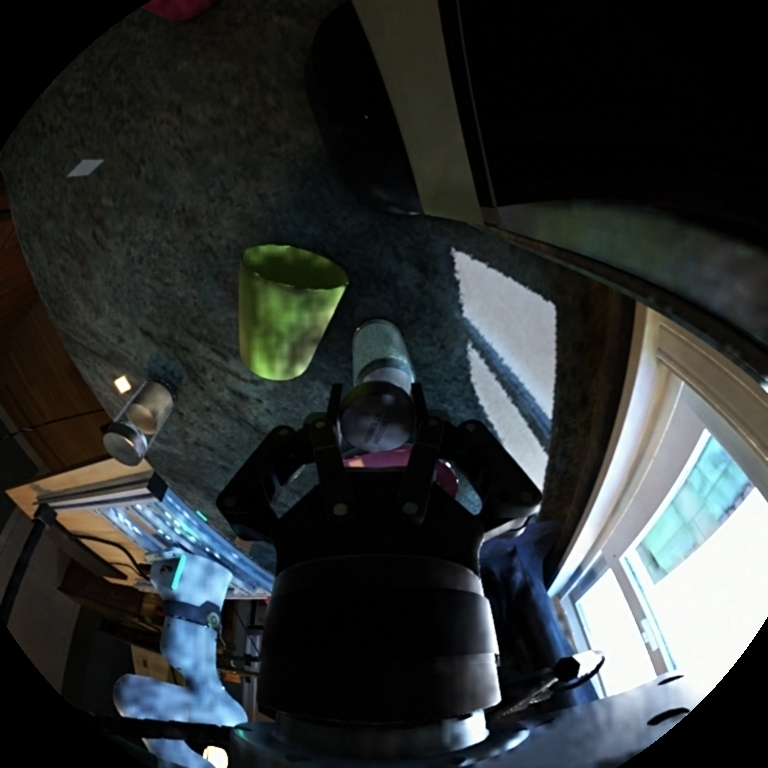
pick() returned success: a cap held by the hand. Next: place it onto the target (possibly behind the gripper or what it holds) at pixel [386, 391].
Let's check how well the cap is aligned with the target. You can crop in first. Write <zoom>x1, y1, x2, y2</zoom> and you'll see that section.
<zoom>290, 320, 440, 470</zoom>
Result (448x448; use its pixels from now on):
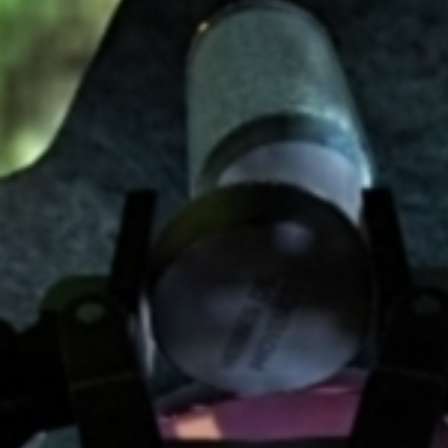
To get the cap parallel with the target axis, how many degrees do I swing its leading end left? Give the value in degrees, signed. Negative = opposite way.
3.2
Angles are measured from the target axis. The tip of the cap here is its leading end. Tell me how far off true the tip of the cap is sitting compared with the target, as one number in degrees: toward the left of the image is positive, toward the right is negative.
-3.2°
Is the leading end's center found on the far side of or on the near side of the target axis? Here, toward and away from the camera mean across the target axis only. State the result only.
near side
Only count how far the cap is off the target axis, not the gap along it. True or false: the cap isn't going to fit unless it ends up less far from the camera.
False
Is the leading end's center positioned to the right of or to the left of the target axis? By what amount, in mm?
8.2 mm left
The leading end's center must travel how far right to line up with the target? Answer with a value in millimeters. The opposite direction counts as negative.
8.2
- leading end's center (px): [258, 271]
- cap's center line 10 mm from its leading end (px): [260, 303]
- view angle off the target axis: 35.1 degrees
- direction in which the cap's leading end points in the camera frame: [-0.04, -0.55, 0.83]
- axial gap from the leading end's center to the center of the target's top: 22.4 mm
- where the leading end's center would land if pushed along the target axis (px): [251, 209]
